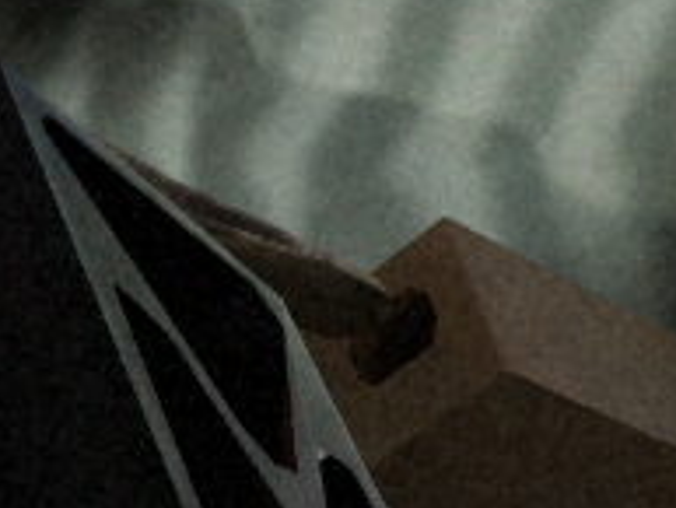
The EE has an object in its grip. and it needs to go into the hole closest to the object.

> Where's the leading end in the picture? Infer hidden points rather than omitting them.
(371, 318)
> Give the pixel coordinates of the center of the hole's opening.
(392, 335)
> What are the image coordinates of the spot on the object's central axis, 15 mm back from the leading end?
(267, 269)
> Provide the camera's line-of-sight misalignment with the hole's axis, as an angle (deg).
42 degrees
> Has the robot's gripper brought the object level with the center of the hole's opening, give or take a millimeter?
yes
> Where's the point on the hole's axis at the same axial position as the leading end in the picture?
(388, 334)
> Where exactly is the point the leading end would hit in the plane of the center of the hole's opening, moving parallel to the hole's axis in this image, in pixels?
(375, 320)
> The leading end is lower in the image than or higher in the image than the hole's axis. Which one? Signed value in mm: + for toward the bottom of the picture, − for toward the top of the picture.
-0.5
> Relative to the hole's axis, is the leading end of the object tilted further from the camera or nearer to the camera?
further
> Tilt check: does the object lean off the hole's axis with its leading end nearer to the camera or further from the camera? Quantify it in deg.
further, 12 degrees
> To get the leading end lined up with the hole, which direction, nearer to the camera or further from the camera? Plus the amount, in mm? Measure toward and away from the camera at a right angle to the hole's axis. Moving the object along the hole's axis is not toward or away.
nearer, 2.1 mm
